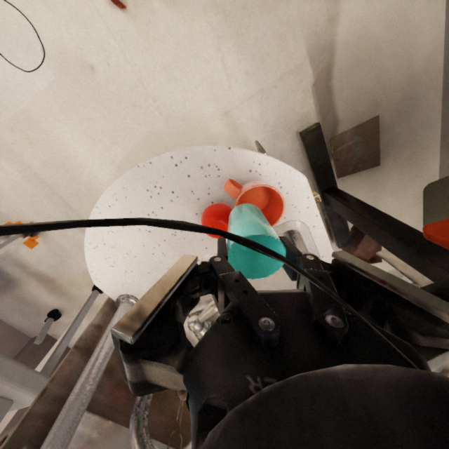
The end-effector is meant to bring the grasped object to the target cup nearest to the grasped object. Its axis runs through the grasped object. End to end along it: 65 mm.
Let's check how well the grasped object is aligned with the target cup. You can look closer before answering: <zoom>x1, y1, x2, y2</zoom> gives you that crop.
<zoom>190, 160, 310, 280</zoom>
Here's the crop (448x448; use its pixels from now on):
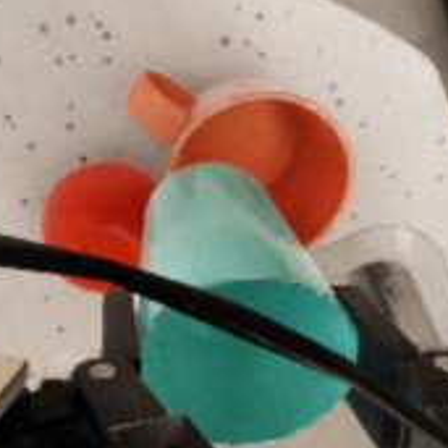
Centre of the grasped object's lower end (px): [207, 217]
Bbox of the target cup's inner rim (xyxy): [170, 99, 348, 262]
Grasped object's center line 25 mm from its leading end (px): [218, 264]
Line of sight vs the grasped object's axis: 31°
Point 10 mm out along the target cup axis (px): [264, 199]
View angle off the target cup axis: 26°
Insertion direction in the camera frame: [0.01, -0.47, 0.88]
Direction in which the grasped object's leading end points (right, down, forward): [-0.02, -0.53, 0.85]
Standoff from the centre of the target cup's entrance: 11.1 mm
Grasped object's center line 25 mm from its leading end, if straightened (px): [216, 259]
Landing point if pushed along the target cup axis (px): [203, 201]

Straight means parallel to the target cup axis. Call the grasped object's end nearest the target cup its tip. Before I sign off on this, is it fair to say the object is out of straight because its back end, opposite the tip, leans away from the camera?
Yes

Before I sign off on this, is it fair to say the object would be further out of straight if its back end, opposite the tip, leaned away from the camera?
Yes

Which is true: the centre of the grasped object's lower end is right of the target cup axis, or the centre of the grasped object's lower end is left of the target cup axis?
Left

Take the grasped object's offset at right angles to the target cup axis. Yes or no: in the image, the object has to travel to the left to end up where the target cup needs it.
No
